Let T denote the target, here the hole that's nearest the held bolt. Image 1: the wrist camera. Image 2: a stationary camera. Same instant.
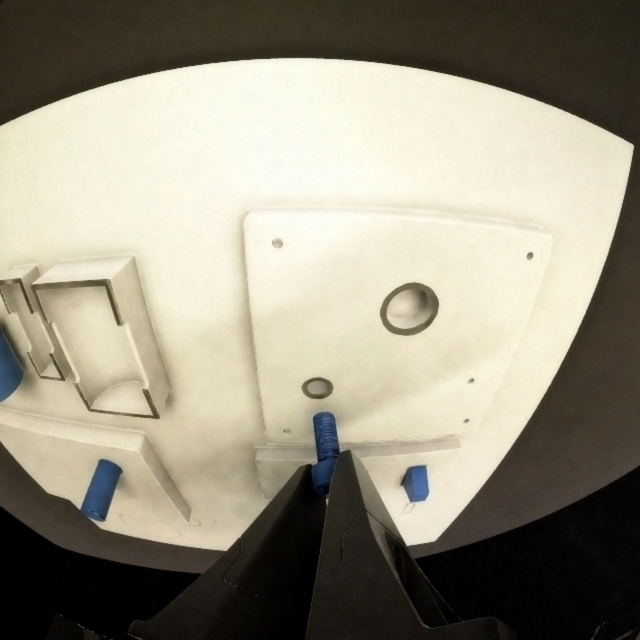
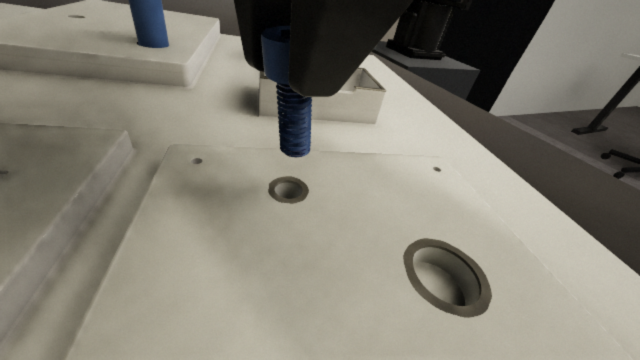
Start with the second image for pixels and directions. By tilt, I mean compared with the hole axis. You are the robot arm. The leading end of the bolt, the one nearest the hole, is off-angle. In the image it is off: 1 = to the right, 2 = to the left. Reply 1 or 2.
1

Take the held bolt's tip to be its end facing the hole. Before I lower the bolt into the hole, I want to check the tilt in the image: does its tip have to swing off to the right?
No

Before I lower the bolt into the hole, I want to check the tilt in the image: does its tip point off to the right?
Yes

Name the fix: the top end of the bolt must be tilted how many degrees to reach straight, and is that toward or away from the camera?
4.7 degrees away from the camera

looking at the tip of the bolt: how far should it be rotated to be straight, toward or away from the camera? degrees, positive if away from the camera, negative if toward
-4.7°

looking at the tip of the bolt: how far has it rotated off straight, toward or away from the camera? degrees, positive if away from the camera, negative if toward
+4.7°

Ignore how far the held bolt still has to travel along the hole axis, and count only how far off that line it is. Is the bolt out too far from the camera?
No

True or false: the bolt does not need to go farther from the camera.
False

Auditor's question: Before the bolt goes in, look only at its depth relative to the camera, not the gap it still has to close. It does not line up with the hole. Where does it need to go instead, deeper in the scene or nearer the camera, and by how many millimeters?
Deeper in the scene, 1.6 mm
